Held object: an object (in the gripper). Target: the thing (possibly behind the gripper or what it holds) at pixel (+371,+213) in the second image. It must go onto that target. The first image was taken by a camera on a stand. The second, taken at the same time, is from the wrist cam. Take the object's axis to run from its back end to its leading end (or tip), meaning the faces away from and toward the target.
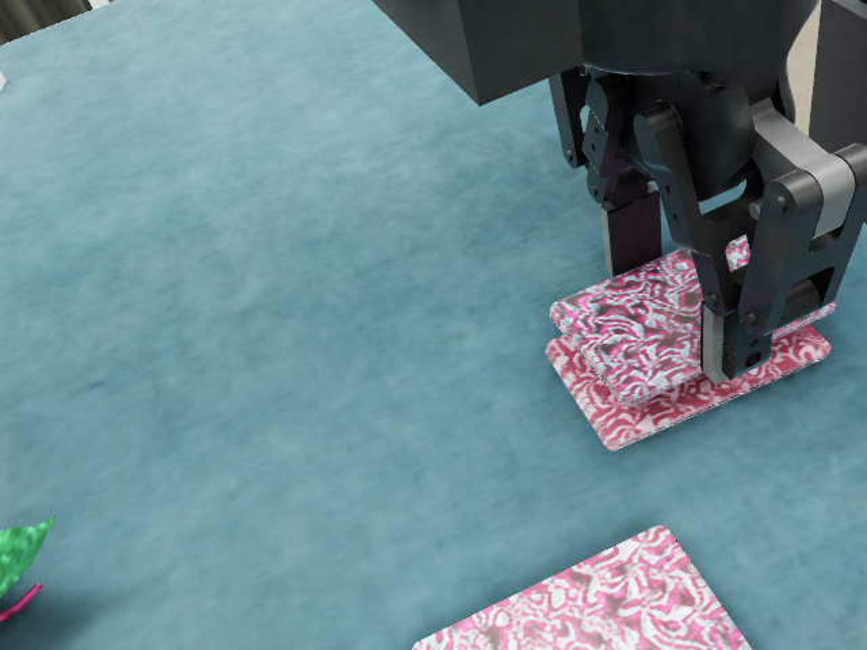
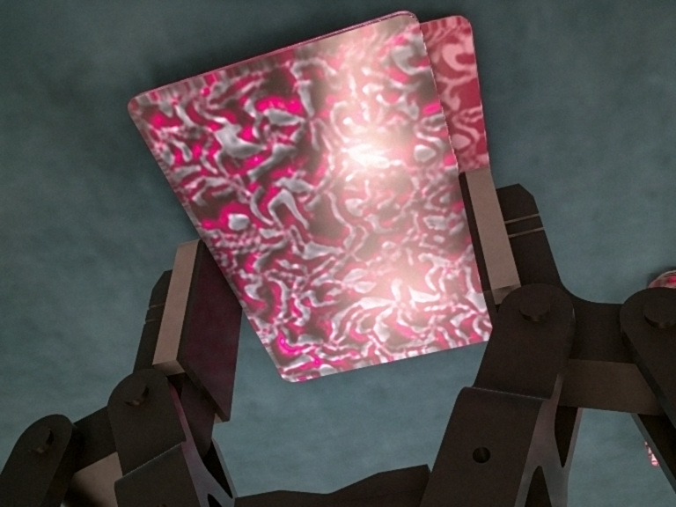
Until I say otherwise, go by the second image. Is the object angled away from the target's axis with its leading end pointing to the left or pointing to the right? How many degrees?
right, 1 degree
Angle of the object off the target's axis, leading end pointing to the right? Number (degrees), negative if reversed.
1
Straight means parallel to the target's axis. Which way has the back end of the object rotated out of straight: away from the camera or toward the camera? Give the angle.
Toward the camera, 3°
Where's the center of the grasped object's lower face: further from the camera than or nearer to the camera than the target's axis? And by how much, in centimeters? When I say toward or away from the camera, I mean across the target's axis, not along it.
nearer, 0.5 cm
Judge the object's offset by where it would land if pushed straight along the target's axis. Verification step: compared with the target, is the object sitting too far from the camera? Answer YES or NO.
NO
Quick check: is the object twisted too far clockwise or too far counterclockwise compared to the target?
counterclockwise
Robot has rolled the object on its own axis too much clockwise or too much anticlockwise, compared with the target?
anticlockwise
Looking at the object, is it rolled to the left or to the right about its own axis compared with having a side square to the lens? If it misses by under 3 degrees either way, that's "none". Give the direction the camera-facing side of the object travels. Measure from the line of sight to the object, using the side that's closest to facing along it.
left
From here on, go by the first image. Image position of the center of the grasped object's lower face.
(686, 311)
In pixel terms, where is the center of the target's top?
(681, 345)
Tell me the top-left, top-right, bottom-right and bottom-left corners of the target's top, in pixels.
(543, 342), (742, 258), (836, 349), (611, 447)
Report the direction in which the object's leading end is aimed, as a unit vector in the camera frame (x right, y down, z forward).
[0.18, 0.70, 0.69]
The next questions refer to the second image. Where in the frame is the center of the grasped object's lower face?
(339, 228)
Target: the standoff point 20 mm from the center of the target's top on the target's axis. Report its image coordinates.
(376, 273)
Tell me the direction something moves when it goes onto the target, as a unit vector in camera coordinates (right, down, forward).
[-0.02, -0.70, 0.72]
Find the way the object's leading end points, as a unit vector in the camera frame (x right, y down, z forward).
[-0.01, -0.66, 0.75]
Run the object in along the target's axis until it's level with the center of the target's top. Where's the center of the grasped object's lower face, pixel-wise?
(338, 200)
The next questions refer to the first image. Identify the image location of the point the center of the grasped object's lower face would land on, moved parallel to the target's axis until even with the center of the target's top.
(686, 329)
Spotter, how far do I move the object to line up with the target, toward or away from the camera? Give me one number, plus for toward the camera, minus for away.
+9 mm
